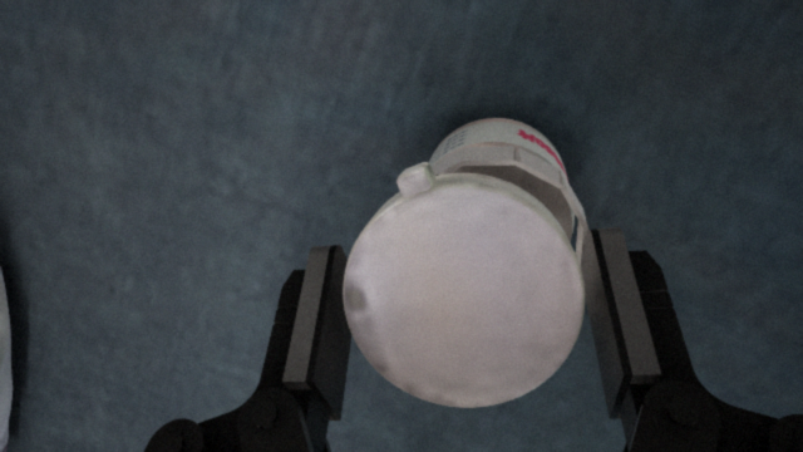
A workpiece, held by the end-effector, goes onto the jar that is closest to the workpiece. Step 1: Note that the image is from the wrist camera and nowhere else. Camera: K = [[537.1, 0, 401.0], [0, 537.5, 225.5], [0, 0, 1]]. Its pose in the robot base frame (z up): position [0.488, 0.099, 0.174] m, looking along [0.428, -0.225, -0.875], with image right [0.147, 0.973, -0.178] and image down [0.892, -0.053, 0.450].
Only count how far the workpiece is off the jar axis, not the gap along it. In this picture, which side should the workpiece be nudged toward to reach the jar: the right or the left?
It should be nudged toward the right.
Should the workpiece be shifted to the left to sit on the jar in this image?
No
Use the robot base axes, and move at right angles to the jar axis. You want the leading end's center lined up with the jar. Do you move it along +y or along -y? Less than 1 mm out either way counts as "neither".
+y
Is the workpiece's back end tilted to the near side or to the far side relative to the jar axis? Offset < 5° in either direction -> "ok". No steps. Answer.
Near side
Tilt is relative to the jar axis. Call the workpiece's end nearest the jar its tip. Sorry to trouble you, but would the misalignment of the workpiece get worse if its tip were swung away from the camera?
Yes
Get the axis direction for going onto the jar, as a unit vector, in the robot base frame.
[0.00, 0.00, -1.00]
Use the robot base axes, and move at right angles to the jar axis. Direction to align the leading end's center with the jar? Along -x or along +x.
+x
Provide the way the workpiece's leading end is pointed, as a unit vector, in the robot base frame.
[0.19, -0.06, -0.98]
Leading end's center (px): (462, 280)
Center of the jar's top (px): (488, 248)
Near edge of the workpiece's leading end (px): (473, 172)
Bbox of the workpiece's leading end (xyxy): [355, 172, 576, 378]
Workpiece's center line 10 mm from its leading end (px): (460, 297)
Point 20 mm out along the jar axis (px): (485, 290)
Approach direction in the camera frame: [0.18, -0.45, 0.88]
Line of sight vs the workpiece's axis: 22°
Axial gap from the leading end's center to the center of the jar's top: 17 mm
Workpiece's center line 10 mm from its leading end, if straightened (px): (458, 305)
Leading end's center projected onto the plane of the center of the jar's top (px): (467, 246)
